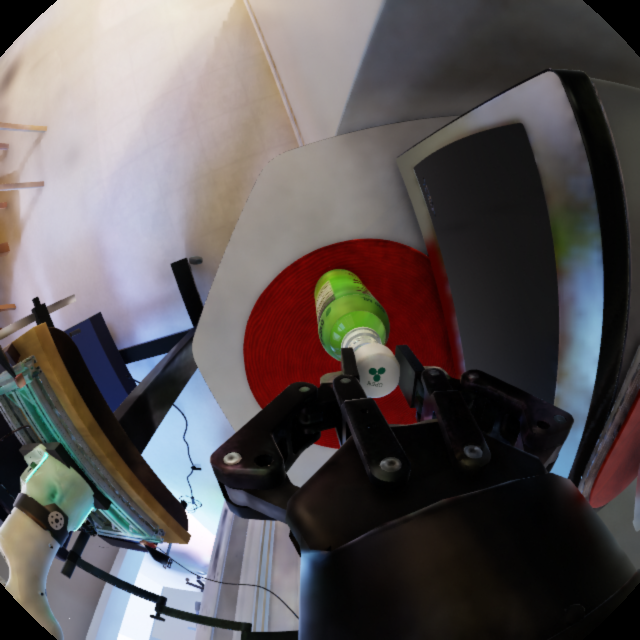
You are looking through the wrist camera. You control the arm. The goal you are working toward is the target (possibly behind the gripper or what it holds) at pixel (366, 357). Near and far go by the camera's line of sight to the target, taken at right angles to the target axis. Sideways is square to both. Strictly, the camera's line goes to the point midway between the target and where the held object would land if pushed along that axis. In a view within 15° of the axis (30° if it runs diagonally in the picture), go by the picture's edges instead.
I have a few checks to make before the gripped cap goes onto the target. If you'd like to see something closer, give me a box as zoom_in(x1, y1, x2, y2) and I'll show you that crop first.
zoom_in(310, 310, 410, 410)
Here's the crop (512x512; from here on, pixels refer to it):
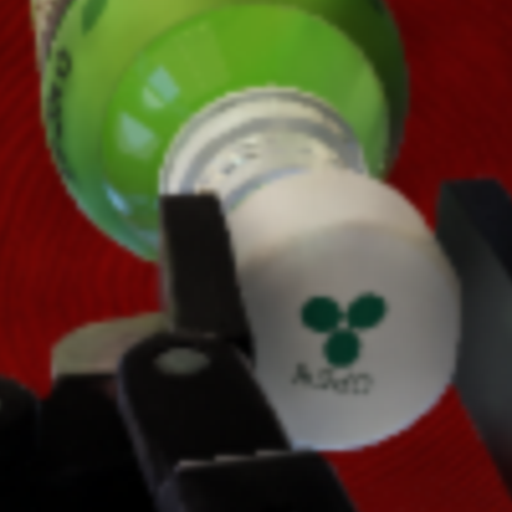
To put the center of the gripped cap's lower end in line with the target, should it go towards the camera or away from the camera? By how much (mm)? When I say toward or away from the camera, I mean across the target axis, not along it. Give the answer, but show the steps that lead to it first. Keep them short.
Leading end at (318, 281), target at (288, 245)
Gap along the axis ≈ 27.2 mm
Pushed straight on, it lands at (278, 189)
Its miss has a component of 55.5 px towards the camera
Scale that way ≈ 6.2 px/mm
Offset = 55.5 / 6.2 = 9.0 mm
Answer: away, 9.0 mm
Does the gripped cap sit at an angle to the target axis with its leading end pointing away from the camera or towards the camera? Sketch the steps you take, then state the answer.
If it were straight, the gripped cap would be seen about 31° from end-on
It's seen about 26° from end-on
Its tail end leans 31 - 26 = 5° towards the camera, so its leading end points away from the camera
Answer: away
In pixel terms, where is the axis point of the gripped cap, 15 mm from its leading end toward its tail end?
(339, 333)
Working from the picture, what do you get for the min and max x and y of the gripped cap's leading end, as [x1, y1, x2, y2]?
[198, 167, 435, 387]
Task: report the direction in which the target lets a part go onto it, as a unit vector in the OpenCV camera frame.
[-0.04, -0.33, 0.94]
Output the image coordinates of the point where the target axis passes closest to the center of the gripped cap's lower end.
(327, 342)
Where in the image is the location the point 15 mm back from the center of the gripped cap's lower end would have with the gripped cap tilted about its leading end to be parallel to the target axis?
(344, 342)
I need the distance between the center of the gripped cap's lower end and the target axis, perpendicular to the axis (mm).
9.1 mm
